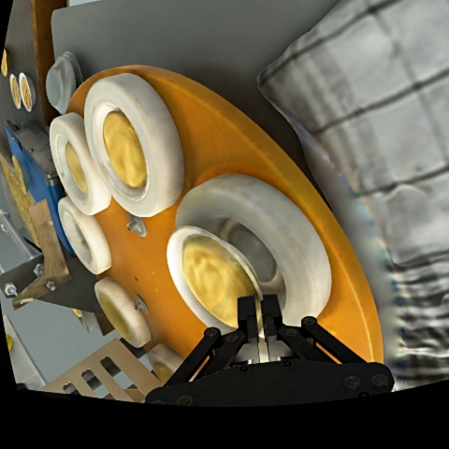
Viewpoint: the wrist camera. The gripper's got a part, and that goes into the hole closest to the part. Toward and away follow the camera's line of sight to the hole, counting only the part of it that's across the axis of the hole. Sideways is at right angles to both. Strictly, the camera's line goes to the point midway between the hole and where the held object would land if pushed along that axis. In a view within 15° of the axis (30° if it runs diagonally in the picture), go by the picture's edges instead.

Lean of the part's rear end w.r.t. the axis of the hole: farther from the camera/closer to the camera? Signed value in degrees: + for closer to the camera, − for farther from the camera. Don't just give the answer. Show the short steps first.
If it were straight, the part would be seen about 58° from end-on
It's seen about 56° from end-on
Its rear end leans 58 - 56 = 2° closer to the camera, so its leading end points farther from the camera
Answer: 2

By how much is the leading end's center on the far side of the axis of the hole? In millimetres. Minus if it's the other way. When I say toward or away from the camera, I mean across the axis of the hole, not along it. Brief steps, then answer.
Leading end at (228, 275), hole at (235, 271)
Gap along the axis ≈ 2.4 mm
Pushed straight in, it lands at (231, 273)
Its miss has a component of 4.4 px farther from the camera
Scale that way ≈ 0.94 px/mm
Offset = 4.4 / 0.94 = 4.7 mm
Answer: 4.7

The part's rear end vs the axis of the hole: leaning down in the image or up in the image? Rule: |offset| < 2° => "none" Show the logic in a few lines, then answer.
Leading end at (228, 275)
10 mm back along its center line: (216, 283)
If it were straight, that would be at (216, 284)
The difference has a component of 0.0 px up in the image
At about 1.78 px/mm, that's 0.0 / 1.78 = 0.0 mm
Its rear end leans asin(0.0 / 10) = 0° that way
Answer: none

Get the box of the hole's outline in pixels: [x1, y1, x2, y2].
[193, 215, 286, 320]

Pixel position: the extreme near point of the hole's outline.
(266, 247)

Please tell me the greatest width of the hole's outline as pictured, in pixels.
123

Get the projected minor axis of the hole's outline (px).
67

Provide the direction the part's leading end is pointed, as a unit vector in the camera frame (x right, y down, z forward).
[0.65, -0.34, 0.68]
